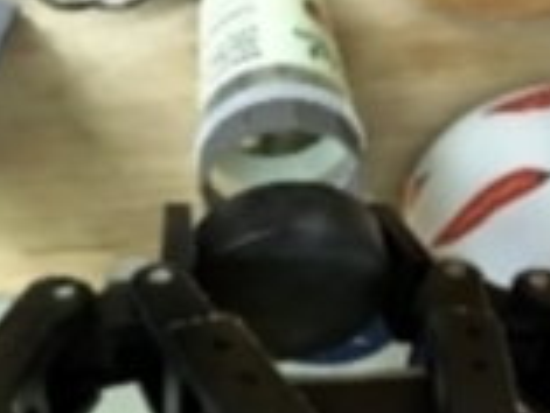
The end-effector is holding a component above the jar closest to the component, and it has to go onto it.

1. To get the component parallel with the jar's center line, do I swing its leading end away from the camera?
no
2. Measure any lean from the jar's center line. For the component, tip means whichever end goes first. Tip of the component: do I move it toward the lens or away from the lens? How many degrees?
Toward the lens, 4°
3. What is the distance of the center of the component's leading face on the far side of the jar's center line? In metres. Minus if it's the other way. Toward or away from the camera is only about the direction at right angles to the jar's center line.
0.0088
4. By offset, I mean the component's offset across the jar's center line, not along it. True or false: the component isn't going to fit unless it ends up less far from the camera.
True
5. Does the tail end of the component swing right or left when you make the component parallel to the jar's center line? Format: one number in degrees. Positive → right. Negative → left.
-4
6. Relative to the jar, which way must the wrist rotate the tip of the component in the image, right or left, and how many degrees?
Right, 4 degrees
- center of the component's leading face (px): (282, 258)
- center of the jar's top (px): (284, 192)
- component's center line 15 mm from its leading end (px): (290, 302)
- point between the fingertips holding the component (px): (274, 231)
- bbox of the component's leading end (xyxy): [183, 180, 378, 320]
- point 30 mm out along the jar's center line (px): (294, 284)
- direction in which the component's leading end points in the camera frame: [0.01, -0.64, 0.77]
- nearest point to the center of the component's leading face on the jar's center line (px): (289, 234)
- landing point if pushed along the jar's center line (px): (278, 215)
